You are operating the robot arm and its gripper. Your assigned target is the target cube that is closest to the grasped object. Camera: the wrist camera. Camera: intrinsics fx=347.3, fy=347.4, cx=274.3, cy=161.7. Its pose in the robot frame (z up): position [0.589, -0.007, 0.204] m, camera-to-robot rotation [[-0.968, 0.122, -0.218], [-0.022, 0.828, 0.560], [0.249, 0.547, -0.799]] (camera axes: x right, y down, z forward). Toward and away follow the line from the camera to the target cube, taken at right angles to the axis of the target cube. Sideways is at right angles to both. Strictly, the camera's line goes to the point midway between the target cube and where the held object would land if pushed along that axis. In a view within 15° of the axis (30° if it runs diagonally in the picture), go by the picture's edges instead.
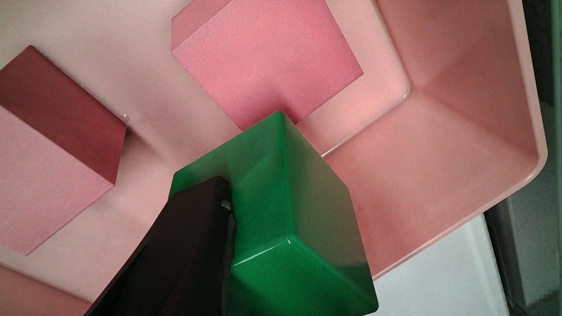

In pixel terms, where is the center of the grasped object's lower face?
(264, 179)
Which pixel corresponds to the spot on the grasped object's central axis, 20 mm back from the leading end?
(265, 222)
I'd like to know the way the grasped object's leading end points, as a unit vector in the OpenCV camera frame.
[-0.04, -0.70, 0.72]
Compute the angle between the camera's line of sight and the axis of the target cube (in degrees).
23.6
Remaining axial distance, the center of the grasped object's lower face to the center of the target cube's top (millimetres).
33 mm
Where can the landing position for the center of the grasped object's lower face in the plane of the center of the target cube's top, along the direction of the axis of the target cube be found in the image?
(247, 137)
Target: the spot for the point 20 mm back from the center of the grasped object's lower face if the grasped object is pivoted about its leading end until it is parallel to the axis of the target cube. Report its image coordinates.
(277, 215)
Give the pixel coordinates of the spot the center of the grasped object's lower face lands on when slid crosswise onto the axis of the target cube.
(300, 96)
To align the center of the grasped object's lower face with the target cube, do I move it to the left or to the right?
right
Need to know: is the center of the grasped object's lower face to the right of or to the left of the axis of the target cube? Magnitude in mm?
25 mm left
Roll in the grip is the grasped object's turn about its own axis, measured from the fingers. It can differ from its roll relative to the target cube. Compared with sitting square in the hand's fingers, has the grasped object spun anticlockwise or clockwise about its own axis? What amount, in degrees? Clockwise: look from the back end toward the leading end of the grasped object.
1.4 degrees anticlockwise
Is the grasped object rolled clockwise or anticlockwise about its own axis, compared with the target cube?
anticlockwise
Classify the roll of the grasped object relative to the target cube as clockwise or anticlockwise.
anticlockwise
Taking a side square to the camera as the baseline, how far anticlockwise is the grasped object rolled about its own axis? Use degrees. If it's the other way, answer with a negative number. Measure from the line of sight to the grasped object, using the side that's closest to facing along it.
35.2
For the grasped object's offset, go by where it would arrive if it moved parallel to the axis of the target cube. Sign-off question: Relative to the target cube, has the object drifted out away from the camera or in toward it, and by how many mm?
Out away from the camera, 24 mm
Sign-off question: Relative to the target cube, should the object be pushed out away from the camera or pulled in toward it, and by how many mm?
In toward the camera, 24 mm
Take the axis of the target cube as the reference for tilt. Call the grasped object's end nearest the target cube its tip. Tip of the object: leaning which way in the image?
Right
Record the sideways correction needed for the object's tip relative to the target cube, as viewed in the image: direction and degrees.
Left, 14.7°
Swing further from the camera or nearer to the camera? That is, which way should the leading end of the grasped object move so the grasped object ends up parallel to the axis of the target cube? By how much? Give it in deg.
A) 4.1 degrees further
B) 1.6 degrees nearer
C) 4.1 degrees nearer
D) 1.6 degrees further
A
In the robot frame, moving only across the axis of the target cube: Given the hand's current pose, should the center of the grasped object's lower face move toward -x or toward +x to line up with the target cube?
-x
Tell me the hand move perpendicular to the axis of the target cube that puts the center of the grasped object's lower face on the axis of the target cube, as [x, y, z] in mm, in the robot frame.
[-12.3, -32.9, 0.0]
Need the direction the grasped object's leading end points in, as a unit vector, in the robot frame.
[-0.20, -0.17, -0.96]
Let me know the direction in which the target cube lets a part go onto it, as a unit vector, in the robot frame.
[0.00, 0.00, -1.00]
